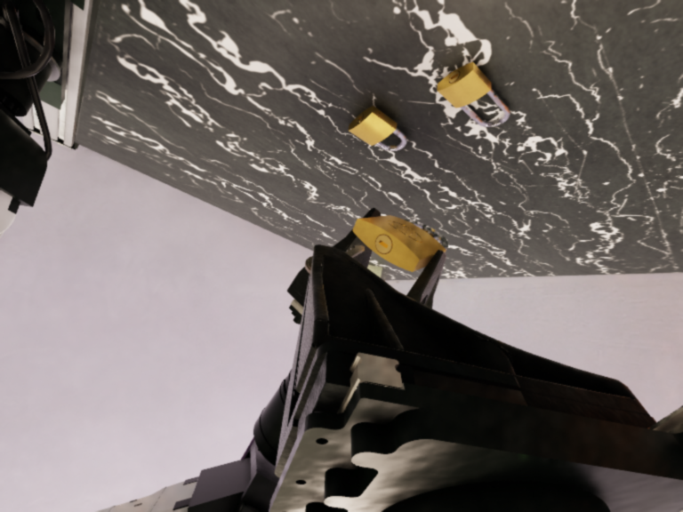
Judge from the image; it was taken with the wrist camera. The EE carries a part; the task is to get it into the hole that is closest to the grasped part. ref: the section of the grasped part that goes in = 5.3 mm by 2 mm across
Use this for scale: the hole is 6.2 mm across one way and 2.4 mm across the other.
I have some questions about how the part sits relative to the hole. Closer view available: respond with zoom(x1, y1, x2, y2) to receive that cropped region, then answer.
zoom(300, 180, 400, 280)
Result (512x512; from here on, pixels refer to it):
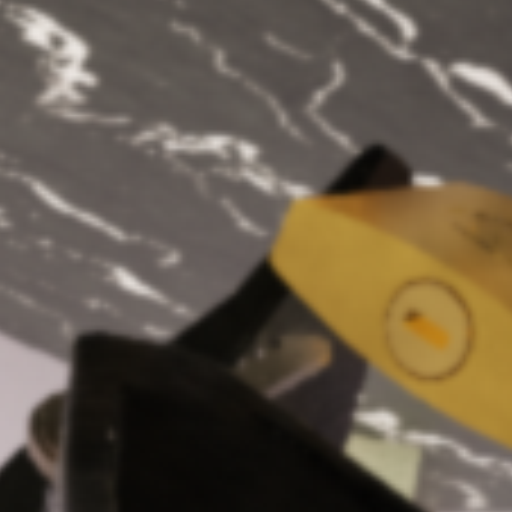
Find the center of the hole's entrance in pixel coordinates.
x=426, y=329
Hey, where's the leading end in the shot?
x=323, y=345
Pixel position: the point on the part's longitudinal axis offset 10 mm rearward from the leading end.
x=272, y=374
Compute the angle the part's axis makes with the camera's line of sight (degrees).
36 degrees
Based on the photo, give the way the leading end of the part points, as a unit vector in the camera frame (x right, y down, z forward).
[0.56, -0.31, 0.77]
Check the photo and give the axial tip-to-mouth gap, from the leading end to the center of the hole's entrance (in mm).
22.2 mm
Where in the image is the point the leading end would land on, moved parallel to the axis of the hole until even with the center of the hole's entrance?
x=435, y=320
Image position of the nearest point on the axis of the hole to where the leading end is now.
x=314, y=355
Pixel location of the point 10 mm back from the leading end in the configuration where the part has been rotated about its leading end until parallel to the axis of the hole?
x=265, y=358
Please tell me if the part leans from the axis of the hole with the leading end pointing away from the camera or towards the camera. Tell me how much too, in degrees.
Away, 2 degrees
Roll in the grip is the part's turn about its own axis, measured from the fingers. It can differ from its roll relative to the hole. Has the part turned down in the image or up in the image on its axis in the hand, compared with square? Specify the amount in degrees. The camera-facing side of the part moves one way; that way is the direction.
Unclear from this view: somewhere between 27 degrees up and 0 degrees. A closer look or another angle would help.
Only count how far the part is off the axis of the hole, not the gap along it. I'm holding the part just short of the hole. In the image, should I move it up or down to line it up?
down
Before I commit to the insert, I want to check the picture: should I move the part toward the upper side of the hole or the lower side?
Move it toward the lower side in the picture.
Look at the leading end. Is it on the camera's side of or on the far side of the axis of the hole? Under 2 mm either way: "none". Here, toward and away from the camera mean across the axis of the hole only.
none
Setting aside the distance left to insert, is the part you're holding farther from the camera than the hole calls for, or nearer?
Nearer
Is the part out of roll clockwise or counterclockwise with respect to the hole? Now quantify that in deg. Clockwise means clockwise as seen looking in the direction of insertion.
Can't tell exactly from this view: probably between 11 degrees clockwise and 17 degrees counterclockwise. A closer look or another angle would help.
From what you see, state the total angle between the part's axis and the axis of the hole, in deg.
10 degrees
